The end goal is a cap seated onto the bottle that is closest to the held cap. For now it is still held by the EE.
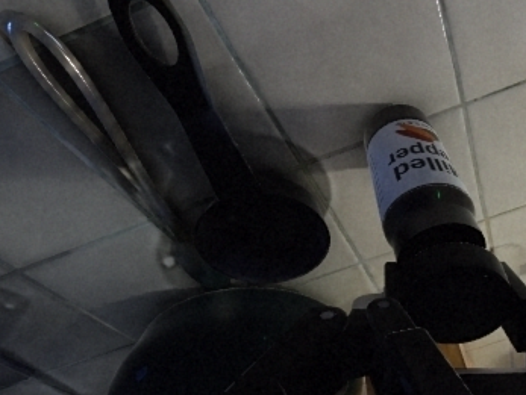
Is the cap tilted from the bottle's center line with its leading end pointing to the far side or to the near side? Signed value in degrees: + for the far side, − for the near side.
11

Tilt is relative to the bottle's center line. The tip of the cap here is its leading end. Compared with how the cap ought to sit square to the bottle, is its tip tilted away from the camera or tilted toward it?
Away from the camera

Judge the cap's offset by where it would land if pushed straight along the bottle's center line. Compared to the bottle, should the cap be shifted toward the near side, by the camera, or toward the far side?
Toward the near side, 5.1 mm.

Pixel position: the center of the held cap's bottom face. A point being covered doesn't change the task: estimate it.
(450, 283)

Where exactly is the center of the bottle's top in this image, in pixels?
(441, 256)

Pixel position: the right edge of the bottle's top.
(486, 240)

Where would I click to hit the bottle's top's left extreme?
(398, 271)

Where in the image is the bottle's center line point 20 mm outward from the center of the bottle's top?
(456, 295)

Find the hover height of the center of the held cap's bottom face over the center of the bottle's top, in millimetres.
10.7

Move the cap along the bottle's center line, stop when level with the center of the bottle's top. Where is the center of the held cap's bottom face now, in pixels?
(443, 263)
